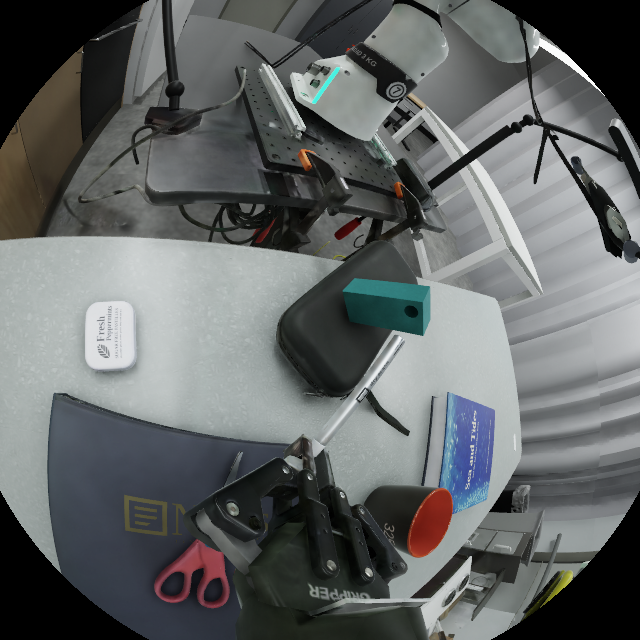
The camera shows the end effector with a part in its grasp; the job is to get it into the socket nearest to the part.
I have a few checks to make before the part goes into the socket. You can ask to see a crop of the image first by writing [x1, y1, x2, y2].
[340, 290, 440, 390]
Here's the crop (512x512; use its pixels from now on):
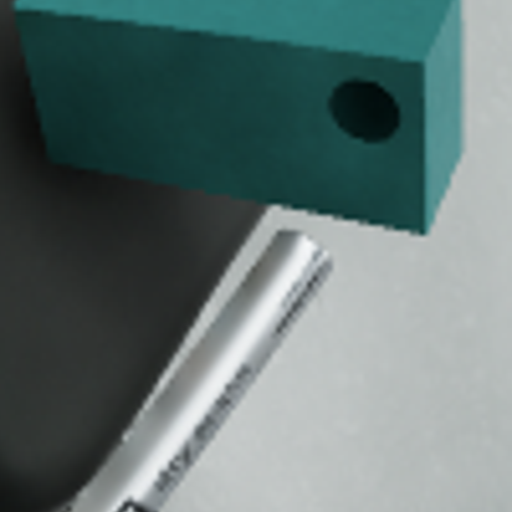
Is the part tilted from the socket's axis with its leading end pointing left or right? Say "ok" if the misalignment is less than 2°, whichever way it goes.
Right
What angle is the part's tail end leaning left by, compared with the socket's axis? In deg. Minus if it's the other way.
+6
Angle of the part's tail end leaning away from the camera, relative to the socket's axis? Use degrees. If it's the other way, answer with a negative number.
+23
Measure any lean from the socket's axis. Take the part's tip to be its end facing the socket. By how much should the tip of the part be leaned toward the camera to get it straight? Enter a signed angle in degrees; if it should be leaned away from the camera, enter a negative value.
-23°
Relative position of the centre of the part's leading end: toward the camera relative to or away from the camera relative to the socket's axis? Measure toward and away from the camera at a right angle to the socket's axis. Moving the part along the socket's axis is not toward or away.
Away
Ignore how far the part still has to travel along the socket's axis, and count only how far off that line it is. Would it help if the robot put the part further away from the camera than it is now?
No
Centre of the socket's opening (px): x=364, y=111
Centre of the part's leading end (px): x=307, y=247
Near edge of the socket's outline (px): x=378, y=84
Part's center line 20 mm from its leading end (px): x=232, y=352
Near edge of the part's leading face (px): x=311, y=236
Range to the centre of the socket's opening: 21.0 cm
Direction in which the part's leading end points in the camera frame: [0.63, -0.75, 0.21]
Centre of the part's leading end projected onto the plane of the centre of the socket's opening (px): x=359, y=148
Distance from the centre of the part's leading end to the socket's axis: 8 mm
